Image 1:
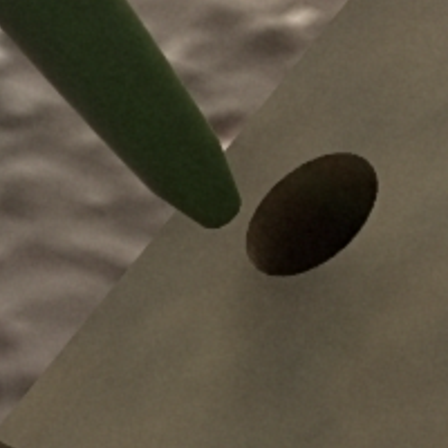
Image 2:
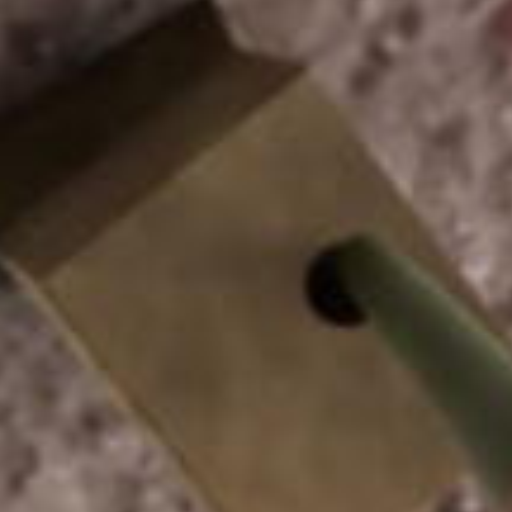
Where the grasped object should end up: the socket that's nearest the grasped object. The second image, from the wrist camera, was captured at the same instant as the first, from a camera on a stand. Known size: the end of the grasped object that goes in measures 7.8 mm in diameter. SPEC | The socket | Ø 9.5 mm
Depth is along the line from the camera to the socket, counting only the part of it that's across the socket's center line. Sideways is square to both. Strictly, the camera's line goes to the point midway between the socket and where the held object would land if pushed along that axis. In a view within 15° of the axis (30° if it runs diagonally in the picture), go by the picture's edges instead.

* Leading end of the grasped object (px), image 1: (219, 209)
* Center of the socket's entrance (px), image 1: (311, 214)
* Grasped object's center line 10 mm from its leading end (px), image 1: (145, 114)
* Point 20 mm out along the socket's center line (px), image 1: (138, 16)
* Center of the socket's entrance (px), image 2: (347, 284)
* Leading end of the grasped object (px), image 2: (355, 248)
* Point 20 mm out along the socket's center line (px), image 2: (390, 305)
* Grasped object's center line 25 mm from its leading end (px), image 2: (393, 293)
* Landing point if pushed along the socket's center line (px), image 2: (347, 245)
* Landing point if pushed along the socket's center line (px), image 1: (251, 245)

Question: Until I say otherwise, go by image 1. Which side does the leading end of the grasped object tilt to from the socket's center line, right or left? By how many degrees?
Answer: 3 degrees left

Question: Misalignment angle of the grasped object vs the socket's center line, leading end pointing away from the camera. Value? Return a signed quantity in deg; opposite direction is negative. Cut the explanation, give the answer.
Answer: 6

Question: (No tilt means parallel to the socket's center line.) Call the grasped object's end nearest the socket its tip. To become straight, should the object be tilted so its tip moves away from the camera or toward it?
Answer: It should be tilted so its tip moves toward the camera.

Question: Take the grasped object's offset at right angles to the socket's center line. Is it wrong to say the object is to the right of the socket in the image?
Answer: Yes

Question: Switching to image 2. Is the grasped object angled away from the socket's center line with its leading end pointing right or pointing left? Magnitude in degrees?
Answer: 4 degrees right

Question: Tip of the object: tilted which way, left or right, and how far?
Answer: 4° to the right
